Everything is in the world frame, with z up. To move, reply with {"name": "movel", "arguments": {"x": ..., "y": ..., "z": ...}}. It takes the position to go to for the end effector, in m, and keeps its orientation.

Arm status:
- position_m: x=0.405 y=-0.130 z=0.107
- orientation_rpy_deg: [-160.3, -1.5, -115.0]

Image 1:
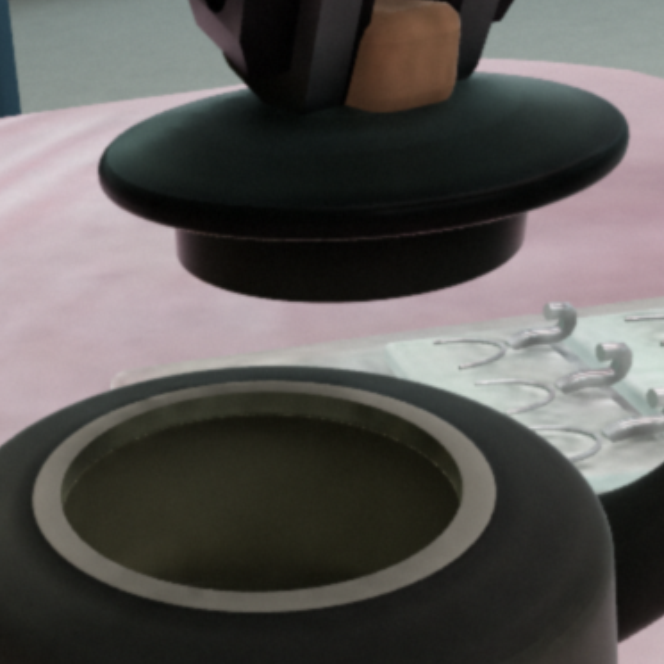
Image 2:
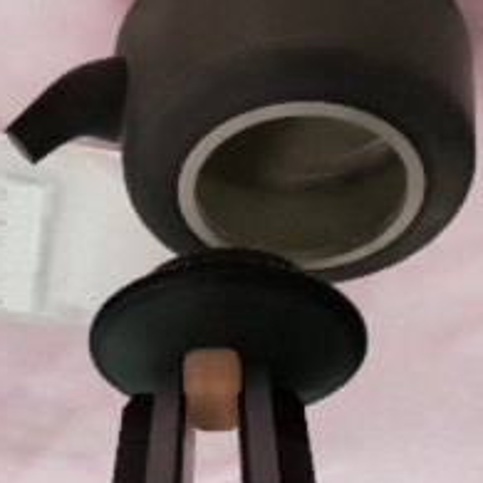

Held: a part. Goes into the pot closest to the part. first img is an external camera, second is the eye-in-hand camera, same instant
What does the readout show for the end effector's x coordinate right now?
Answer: 0.405 m

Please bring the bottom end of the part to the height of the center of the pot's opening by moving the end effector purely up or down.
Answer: {"name": "movel", "arguments": {"x": 0.405, "y": -0.130, "z": 0.082}}

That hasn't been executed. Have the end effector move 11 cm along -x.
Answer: {"name": "movel", "arguments": {"x": 0.295, "y": -0.130, "z": 0.107}}
